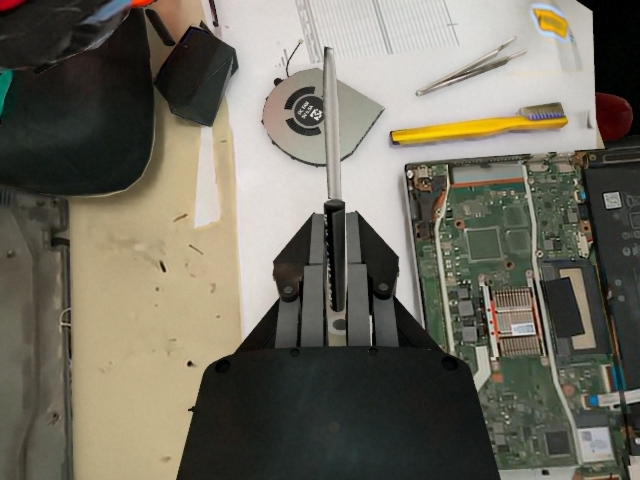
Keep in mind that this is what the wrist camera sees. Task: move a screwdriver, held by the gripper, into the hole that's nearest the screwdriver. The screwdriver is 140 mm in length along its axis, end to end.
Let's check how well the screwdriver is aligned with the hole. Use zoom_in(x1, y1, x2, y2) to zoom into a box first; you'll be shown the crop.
zoom_in(300, 220, 420, 340)
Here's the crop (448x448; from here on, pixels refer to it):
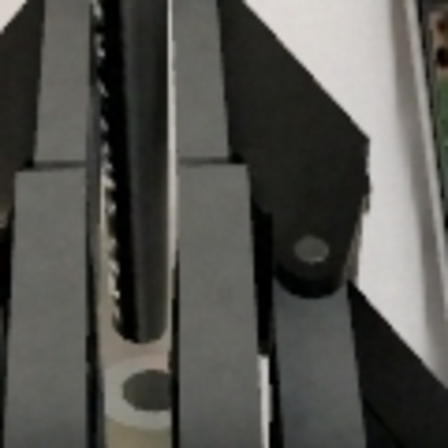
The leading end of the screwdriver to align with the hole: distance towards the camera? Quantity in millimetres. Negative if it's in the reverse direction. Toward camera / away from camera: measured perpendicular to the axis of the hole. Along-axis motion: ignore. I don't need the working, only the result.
-0.4
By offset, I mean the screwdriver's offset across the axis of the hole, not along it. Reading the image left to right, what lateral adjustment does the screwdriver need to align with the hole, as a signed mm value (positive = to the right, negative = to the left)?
+1.7 mm
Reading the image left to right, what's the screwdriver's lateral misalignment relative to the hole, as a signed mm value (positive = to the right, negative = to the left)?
-1.7 mm
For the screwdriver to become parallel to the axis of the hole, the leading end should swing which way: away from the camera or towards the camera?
towards
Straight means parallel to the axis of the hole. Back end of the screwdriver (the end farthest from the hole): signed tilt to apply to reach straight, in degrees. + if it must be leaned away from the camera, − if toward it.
12°
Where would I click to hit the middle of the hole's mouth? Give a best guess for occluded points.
[153, 390]
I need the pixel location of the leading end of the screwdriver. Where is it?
[139, 319]
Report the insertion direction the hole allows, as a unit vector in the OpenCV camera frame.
[0.05, 0.92, 0.39]
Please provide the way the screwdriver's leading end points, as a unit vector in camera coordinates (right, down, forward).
[0.05, 0.82, 0.58]
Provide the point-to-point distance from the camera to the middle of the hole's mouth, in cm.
23.9 cm
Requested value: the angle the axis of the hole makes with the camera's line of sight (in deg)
54°
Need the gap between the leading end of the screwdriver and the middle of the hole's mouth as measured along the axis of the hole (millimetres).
14.1 mm
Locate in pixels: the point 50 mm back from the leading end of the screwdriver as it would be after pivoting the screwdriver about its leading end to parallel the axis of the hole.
[128, 31]
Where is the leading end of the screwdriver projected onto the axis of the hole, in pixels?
[150, 318]
